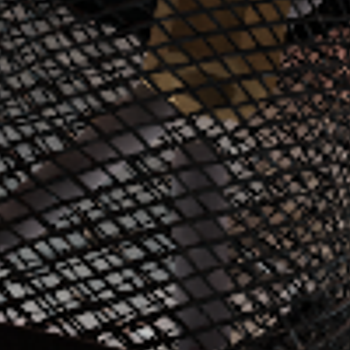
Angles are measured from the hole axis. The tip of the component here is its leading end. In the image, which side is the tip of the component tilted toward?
Left

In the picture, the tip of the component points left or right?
left

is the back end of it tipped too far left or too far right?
right

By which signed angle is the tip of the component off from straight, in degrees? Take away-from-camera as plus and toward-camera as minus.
-14.0°

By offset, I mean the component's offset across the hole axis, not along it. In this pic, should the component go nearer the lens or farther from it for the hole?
Farther

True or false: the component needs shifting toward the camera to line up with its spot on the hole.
False
